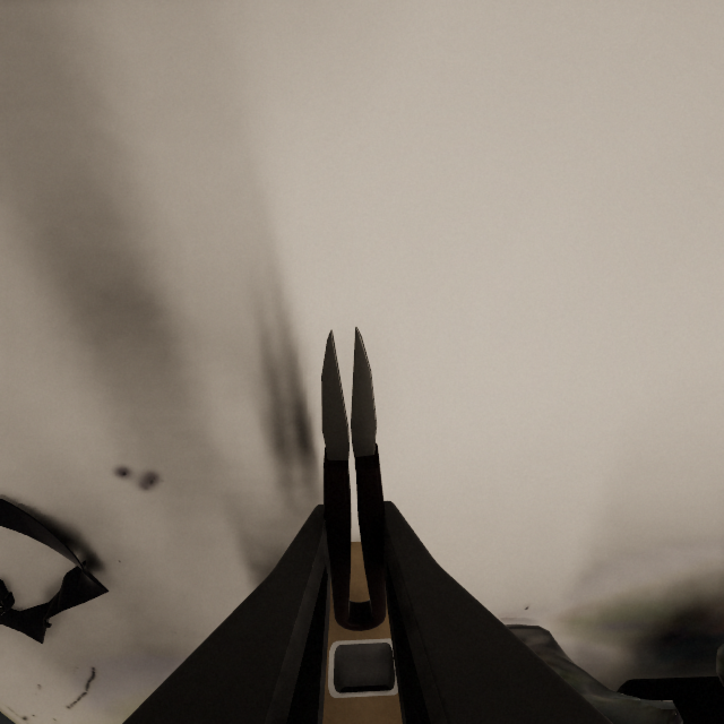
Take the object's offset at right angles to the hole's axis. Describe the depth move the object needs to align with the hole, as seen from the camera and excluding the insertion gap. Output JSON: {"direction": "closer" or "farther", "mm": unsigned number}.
{"direction": "closer", "mm": 1.9}
